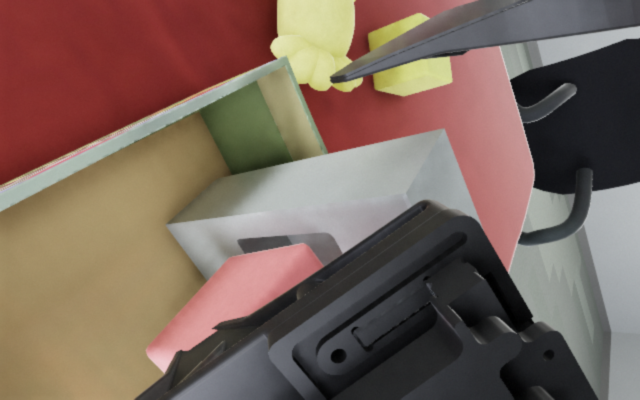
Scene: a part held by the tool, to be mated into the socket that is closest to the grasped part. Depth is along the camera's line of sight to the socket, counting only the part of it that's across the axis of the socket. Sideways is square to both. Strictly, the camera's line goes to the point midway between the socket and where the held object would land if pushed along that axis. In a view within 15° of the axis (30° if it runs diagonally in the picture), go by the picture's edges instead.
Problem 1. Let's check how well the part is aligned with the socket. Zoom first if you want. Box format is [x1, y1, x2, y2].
[190, 130, 460, 400]
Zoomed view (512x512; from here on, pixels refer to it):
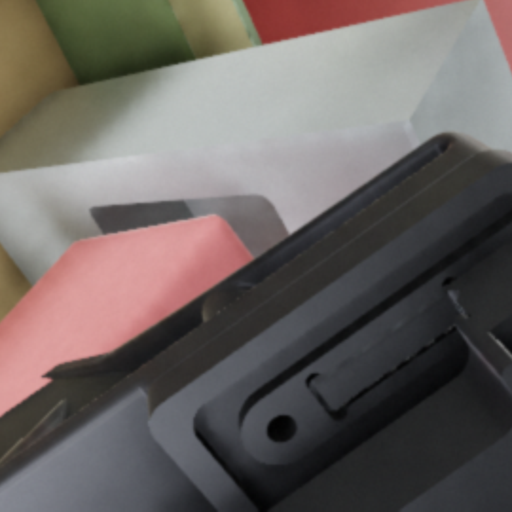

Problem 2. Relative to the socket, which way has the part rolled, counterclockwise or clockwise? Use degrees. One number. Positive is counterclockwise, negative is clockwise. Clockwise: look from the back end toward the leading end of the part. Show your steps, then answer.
Across its leading end, its midline runs from (142,225) to (278,396)
Matched to the socket, that would run from (154,223) to (266,395)
So it's rolled about 8° counterclockwise
Answer: 8

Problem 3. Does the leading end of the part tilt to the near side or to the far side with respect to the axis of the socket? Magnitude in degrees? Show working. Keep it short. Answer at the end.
Leading end at (213,314)
10 mm back along its center line: (192,344)
If it were straight, that would be at (193,344)
The difference has a component of 0.8 px to the far side
At about 1.96 px/mm, that's 0.8 / 1.96 = 0.4 mm
Its back end leans asin(0.4 / 10) = 2° that way, so its leading end points to the near side
Answer: near side, 2°

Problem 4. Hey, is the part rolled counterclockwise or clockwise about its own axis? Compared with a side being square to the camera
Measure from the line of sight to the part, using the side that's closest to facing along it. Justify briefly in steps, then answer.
Across its leading end, its midline runs from (142,225) to (278,396)
Square to the camera, that would run from (117,243) to (312,387)
So it's rolled about 30° clockwise
Answer: clockwise

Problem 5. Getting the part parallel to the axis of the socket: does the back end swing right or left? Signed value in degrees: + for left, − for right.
-1
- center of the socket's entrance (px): (226,295)
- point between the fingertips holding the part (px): (88,471)
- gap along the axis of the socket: 7.4 mm
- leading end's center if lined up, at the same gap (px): (212,315)
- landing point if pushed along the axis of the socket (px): (227,293)
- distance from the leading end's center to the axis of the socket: 1.0 mm
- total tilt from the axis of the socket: 3°
